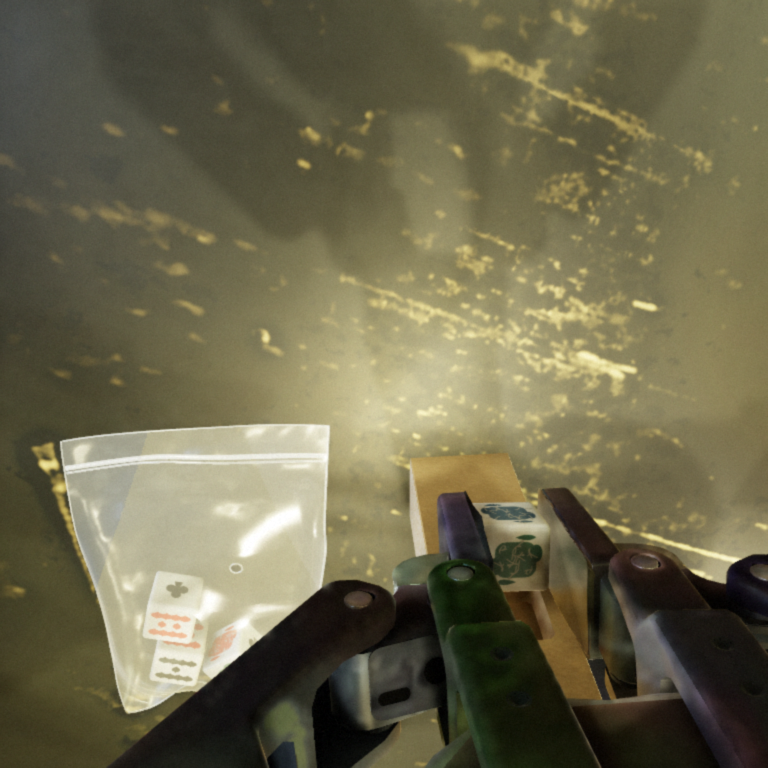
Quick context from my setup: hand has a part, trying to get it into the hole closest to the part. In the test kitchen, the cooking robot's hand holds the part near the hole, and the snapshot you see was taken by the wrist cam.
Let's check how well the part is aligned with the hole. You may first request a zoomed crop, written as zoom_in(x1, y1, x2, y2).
zoom_in(420, 500, 620, 700)
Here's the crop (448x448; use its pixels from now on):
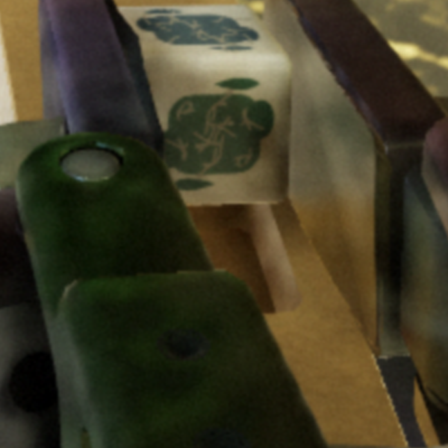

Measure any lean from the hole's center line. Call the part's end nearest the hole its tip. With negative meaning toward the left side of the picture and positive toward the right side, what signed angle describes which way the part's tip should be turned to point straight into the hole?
-3°

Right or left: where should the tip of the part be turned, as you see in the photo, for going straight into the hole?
left

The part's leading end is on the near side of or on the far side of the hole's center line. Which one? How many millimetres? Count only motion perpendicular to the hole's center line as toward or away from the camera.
2.0 mm to the far side

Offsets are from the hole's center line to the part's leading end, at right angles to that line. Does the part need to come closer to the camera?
Yes.

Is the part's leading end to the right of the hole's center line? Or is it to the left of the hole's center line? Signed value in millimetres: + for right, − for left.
+0.2

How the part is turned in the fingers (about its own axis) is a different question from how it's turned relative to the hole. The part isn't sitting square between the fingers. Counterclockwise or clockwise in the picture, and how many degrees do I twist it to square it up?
Clockwise, 2°

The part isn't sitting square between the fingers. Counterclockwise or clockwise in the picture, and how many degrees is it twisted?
Counterclockwise, 2°

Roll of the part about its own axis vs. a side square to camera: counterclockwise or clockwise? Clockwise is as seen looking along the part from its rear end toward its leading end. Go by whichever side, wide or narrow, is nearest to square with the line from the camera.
Counterclockwise

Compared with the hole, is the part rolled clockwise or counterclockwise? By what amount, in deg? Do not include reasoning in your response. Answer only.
0 deg

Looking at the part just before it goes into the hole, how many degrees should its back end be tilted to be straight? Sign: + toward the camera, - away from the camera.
+19°

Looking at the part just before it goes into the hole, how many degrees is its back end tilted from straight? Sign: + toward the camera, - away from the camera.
-19°

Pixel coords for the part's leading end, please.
(193, 173)

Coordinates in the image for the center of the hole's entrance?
(185, 240)

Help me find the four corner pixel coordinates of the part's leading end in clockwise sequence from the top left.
(104, 141), (248, 138), (291, 207), (133, 211)

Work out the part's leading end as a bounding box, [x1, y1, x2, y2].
[104, 138, 291, 211]

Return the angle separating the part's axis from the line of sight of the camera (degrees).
65

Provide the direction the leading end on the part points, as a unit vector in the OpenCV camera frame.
[-0.01, 0.98, 0.18]

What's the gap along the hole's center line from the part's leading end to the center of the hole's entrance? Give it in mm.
7.8 mm

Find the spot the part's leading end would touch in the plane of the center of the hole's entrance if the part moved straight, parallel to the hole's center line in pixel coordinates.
(188, 226)

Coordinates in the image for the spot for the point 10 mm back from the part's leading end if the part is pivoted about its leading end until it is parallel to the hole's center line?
(200, 100)
